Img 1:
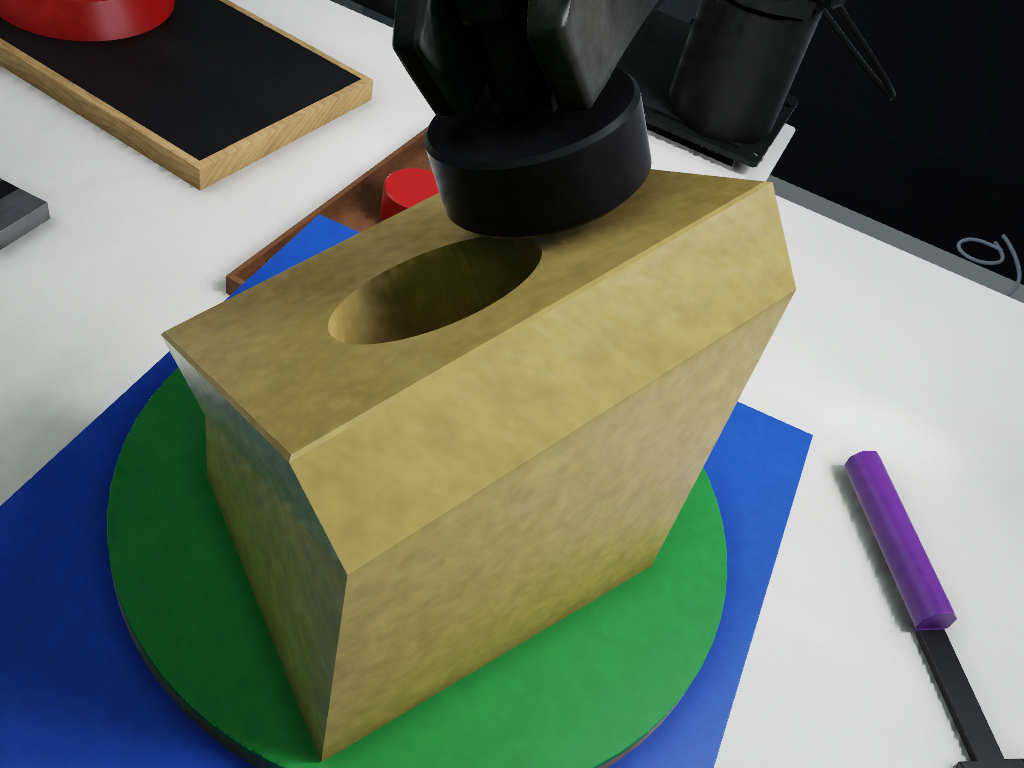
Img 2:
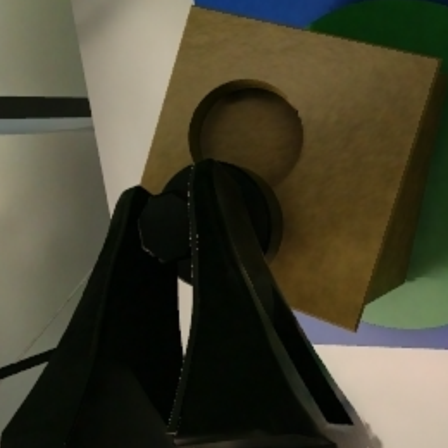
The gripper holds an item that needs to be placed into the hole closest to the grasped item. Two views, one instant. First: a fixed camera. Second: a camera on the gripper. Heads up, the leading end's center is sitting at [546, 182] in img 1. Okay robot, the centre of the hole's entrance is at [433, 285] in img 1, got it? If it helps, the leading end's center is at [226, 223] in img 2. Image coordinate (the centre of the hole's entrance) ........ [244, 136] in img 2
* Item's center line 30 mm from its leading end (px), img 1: [512, 36]
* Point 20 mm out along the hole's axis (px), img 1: [394, 187]
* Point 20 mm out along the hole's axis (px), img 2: [235, 132]
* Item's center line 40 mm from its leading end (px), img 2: [172, 226]
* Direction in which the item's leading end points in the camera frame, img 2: [0.43, 0.11, 0.90]
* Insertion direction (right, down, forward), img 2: [0.25, 0.03, 0.97]
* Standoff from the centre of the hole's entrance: 6.4 mm
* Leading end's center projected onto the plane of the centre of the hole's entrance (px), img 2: [229, 221]
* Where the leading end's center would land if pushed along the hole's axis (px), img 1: [556, 212]
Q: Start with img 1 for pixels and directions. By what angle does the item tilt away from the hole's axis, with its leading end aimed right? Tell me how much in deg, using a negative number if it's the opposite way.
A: -3
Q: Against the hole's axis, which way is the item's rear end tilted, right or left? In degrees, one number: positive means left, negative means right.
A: -3
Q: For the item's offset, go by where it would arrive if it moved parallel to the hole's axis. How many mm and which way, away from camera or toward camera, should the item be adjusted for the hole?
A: 16.3 mm toward the camera.
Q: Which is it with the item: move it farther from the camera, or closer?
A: Move it closer to the camera, 16.3 mm.
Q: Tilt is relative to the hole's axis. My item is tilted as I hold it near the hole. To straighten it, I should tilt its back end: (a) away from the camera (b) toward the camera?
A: a
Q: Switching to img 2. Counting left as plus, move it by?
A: -5.6 mm
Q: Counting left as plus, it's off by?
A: 5.6 mm
